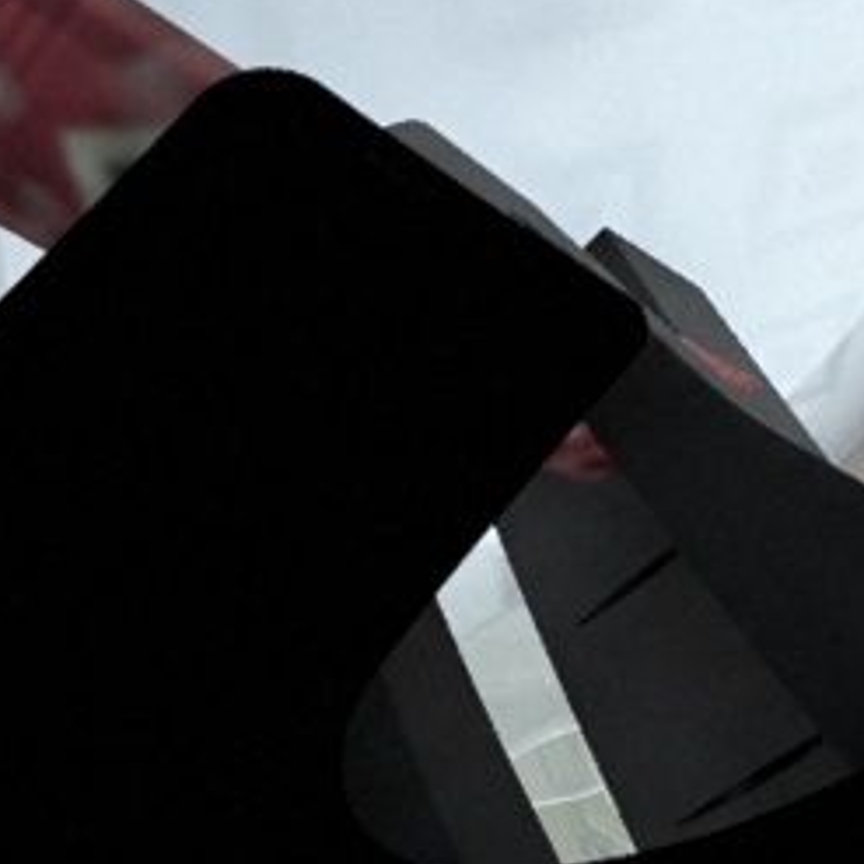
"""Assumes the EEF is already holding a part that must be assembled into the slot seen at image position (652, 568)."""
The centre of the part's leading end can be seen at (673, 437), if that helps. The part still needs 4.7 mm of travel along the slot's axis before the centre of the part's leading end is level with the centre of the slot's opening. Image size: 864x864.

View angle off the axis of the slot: 35°
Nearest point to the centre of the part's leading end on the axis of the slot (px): (629, 564)
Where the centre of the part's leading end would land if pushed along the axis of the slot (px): (694, 445)
